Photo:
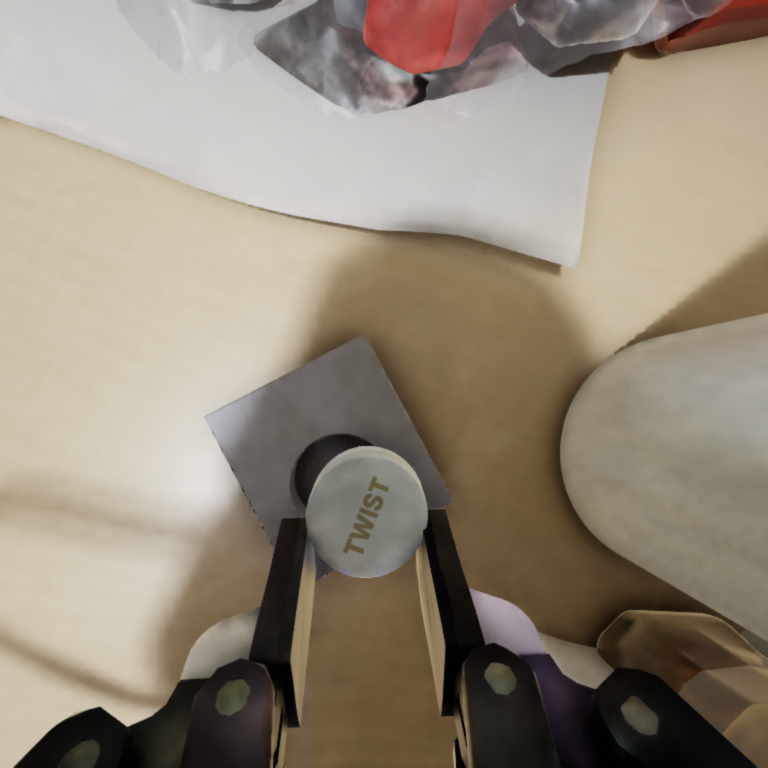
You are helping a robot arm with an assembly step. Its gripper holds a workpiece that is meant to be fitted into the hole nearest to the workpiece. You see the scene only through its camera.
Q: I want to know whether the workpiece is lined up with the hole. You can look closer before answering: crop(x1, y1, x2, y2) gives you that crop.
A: crop(220, 330, 510, 620)
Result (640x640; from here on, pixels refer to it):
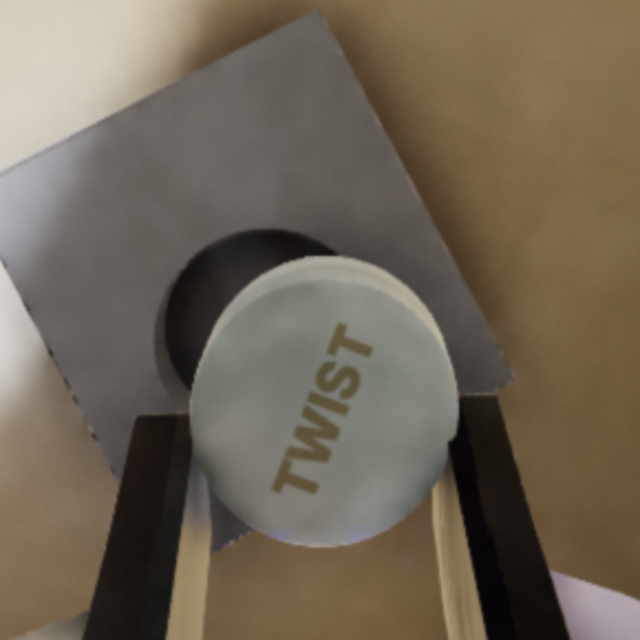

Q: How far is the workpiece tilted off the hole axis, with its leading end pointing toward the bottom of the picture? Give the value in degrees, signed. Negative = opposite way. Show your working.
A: Leading end at (325, 374)
20 mm back along its center line: (322, 411)
If it were straight, that would be at (333, 415)
The difference has a component of 4.8 px toward the top of the picture
At about 9.13 px/mm, that's 4.8 / 9.13 = 0.5 mm
Its tail end leans asin(0.5 / 20) = 1° that way, so its leading end points toward the bottom of the picture
Answer: 1

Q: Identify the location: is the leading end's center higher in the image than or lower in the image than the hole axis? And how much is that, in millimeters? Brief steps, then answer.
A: Leading end at (325, 374), hole at (265, 336)
Gap along the axis ≈ 16.5 mm
Pushed straight in, it lands at (320, 349)
Its miss has a component of 13.4 px toward the bottom of the picture
Scale that way ≈ 6.63 px/mm
Offset = 13.4 / 6.63 = 2.0 mm
Answer: 2.0 mm lower

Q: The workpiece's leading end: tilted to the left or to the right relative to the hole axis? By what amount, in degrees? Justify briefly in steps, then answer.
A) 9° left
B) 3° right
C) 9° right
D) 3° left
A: Leading end at (325, 374)
20 mm back along its center line: (322, 411)
If it were straight, that would be at (333, 415)
The difference has a component of 10.6 px to the left
At about 8.96 px/mm, that's 10.6 / 8.96 = 1.2 mm
Its tail end leans asin(1.2 / 20) = 3° that way, so its leading end points to the right
Answer: B

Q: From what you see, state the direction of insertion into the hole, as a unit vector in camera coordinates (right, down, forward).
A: [-0.09, 0.06, 0.99]
